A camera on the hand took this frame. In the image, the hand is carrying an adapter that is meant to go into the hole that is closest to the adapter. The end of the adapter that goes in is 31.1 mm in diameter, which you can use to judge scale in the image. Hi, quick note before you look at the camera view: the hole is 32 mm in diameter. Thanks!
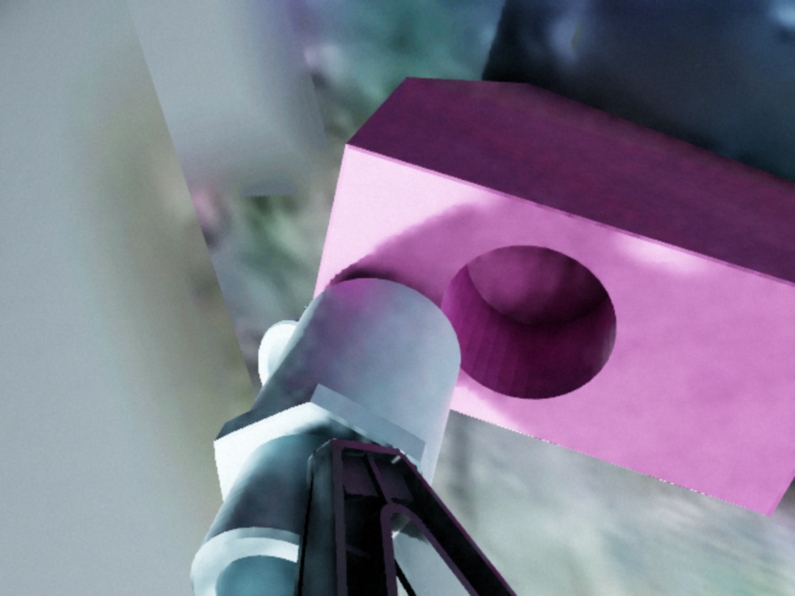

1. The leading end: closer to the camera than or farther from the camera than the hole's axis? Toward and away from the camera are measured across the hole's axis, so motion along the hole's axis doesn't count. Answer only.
Farther
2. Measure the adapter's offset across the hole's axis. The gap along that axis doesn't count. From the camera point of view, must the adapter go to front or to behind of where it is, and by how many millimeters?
To front, 13.3 mm
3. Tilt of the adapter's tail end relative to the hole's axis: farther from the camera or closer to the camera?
Farther
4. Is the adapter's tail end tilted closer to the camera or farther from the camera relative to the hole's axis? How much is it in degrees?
Farther, 2°
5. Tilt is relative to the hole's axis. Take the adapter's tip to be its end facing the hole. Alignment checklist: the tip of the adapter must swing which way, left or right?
right
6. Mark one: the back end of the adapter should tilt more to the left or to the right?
left
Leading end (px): (378, 349)
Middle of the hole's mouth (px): (526, 325)
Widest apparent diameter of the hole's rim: 178 px
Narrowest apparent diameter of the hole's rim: 152 px
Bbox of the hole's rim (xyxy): [440, 245, 616, 399]
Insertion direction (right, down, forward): [0.23, -0.46, 0.86]
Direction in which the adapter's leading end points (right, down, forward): [0.20, -0.50, 0.84]
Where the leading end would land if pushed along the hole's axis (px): (384, 337)
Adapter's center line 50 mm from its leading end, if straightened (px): (289, 529)
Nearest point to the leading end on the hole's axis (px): (523, 337)
